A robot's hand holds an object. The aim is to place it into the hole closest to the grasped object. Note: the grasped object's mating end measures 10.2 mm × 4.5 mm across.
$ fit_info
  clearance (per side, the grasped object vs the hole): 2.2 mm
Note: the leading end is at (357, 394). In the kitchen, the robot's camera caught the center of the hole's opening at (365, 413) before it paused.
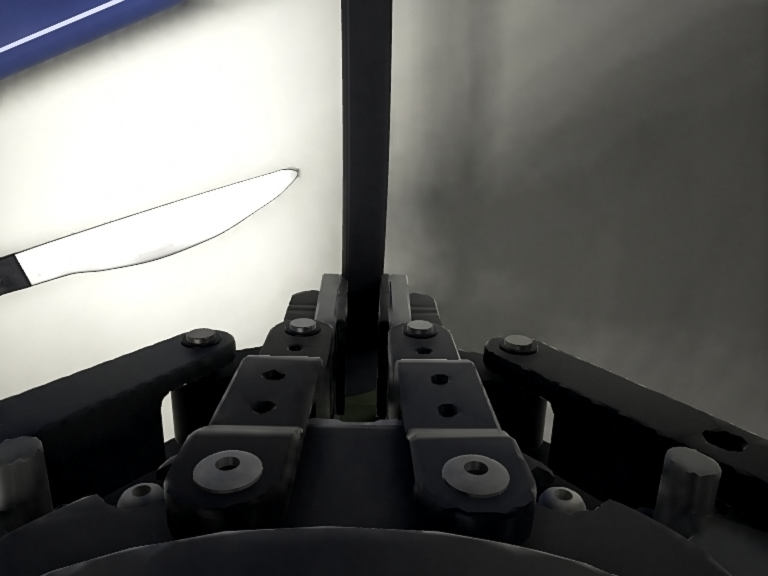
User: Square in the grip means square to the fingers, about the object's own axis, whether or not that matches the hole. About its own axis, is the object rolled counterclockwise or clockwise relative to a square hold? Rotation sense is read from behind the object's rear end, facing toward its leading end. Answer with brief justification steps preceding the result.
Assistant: Across its leading end, its midline runs from (341, 398) to (374, 390)
Square in the fingers, that would run from (339, 393) to (376, 394)
So it's rolled about 26° counterclockwise
So: Counterclockwise
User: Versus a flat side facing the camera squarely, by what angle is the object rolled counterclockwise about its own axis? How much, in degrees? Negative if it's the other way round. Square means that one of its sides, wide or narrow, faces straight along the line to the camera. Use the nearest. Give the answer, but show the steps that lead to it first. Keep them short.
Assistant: Across its leading end, its midline runs from (341, 398) to (374, 390)
Square to the camera, that would run from (339, 394) to (376, 394)
So it's rolled about 25° counterclockwise
So: 25
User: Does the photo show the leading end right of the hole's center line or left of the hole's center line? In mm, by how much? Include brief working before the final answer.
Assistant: Leading end at (357, 394), hole at (365, 413)
Gap along the axis ≈ 1.6 mm
Pushed straight in, it lands at (357, 399)
Its miss has a component of 7.9 px left
Scale that way ≈ 3.71 px/mm
Offset = 7.9 / 3.71 = 2.1 mm
So: Left, 2.1 mm
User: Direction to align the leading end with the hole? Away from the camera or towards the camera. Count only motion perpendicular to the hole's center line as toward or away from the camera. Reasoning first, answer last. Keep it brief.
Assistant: Leading end at (357, 394), hole at (365, 413)
Gap along the axis ≈ 1.6 mm
Pushed straight in, it lands at (357, 399)
Its miss has a component of 14.3 px away from the camera
Scale that way ≈ 1.96 px/mm
Offset = 14.3 / 1.96 = 7.3 mm
So: Towards
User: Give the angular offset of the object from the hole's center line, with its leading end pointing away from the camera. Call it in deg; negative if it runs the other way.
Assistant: 1
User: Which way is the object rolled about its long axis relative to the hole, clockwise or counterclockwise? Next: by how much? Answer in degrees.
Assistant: Counterclockwise, 25°
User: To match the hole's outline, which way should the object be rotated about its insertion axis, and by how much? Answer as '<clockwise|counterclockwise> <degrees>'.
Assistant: clockwise 25
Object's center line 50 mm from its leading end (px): (360, 216)
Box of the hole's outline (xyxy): [337, 404, 393, 423]
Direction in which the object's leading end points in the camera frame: [-0.03, 0.93, 0.36]
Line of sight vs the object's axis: 59°
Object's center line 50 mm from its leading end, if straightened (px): (360, 216)
